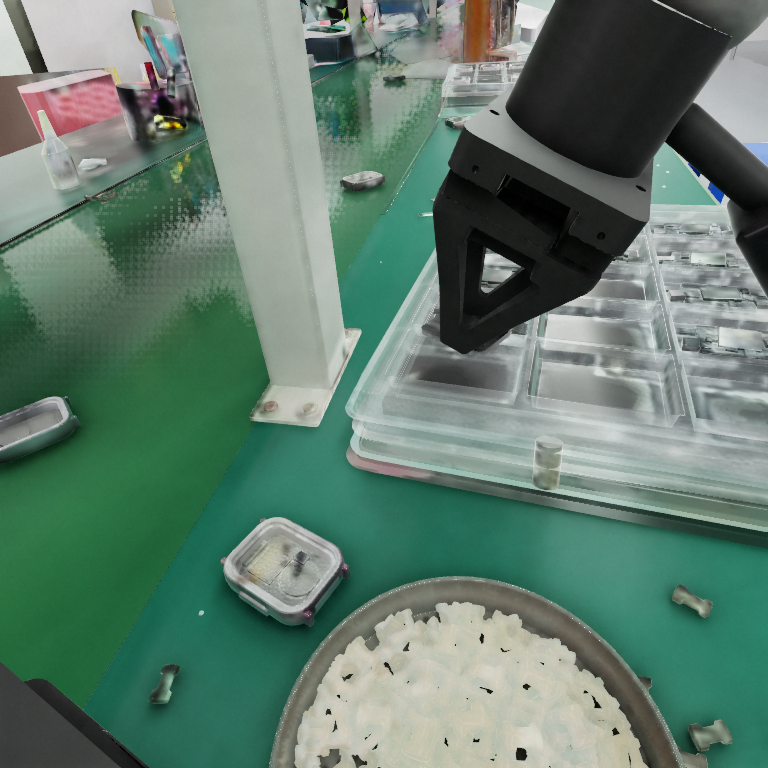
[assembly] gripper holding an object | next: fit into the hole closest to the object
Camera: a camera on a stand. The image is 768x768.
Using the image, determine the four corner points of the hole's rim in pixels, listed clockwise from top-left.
[410, 328], [527, 340], [517, 393], [386, 375]
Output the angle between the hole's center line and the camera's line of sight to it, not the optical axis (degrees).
55°
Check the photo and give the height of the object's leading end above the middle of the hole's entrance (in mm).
9 mm
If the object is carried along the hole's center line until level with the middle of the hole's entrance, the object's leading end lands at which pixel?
[465, 348]
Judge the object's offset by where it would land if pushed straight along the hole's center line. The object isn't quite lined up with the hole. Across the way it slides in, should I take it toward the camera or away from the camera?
toward
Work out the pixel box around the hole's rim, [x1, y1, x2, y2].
[386, 328, 527, 393]
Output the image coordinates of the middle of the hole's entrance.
[458, 357]
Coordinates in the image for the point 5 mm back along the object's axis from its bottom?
[466, 324]
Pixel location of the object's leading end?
[465, 333]
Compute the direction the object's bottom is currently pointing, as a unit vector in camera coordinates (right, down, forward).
[0.05, 0.79, 0.61]
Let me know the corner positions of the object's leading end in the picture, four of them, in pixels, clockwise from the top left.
[418, 333], [452, 310], [513, 333], [481, 359]
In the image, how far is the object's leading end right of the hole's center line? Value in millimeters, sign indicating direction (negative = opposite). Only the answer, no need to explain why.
3
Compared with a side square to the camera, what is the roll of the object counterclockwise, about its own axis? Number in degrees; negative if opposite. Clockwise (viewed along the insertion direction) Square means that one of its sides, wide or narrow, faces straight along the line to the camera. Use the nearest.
-33
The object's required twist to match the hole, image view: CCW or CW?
CCW
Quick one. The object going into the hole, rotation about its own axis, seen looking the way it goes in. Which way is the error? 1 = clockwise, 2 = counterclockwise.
1
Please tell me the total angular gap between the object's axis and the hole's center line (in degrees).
1°
